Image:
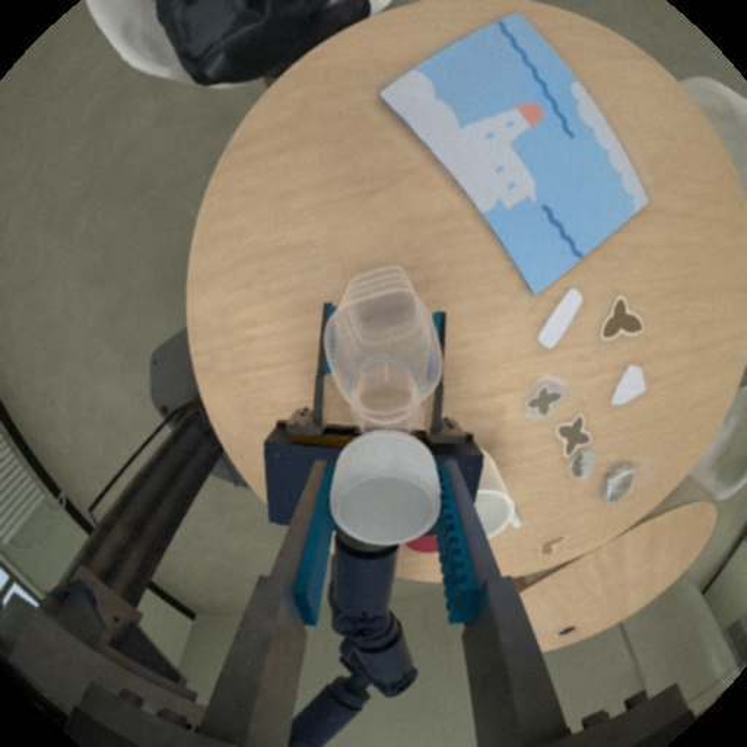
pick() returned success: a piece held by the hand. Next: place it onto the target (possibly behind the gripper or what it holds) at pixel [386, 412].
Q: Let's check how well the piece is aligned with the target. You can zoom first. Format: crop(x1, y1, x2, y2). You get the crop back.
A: crop(230, 320, 480, 570)
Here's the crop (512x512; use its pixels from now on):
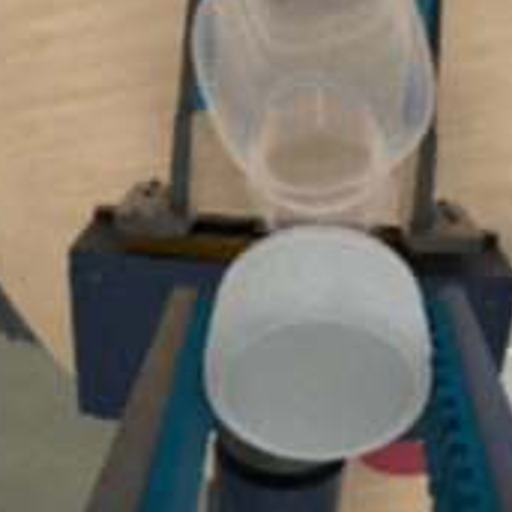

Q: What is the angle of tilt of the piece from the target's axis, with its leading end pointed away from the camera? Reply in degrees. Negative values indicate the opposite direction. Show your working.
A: Leading end at [318, 303]
20 mm back along its center line: [318, 385]
If it were straight, that would be at [319, 394]
The difference has a component of 8.4 px nearer to the camera
At about 4.55 px/mm, that's 8.4 / 4.55 = 1.8 mm
Its back end leans asin(1.8 / 20) = 5° that way, so its leading end points further from the camera
Answer: 5

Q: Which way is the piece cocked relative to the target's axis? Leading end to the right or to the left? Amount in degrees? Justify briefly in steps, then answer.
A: Leading end at [318, 303]
20 mm back along its center line: [318, 385]
If it were straight, that would be at [319, 394]
The difference has a component of 0.5 px to the left
At about 7.15 px/mm, that's 0.5 / 7.15 = 0.1 mm
Its back end leans asin(0.1 / 20) = 0° that way
Answer: 0 deg

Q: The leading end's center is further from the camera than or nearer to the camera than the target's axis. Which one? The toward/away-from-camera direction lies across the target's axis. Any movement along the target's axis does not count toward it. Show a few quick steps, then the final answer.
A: Leading end at [318, 303], target at [319, 190]
Gap along the axis ≈ 23.7 mm
Pushed straight on, it lands at [318, 223]
Its miss has a component of 32.5 px further from the camera
Scale that way ≈ 4.37 px/mm
Offset = 32.5 / 4.37 = 7.4 mm
Answer: Further
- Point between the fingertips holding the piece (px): [318, 335]
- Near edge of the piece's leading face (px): [317, 220]
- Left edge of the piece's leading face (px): [222, 303]
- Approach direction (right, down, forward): [0.03, -0.42, 0.91]
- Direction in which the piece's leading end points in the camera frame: [0.03, -0.33, 0.94]
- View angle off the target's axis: 32 deg
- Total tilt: 5 deg
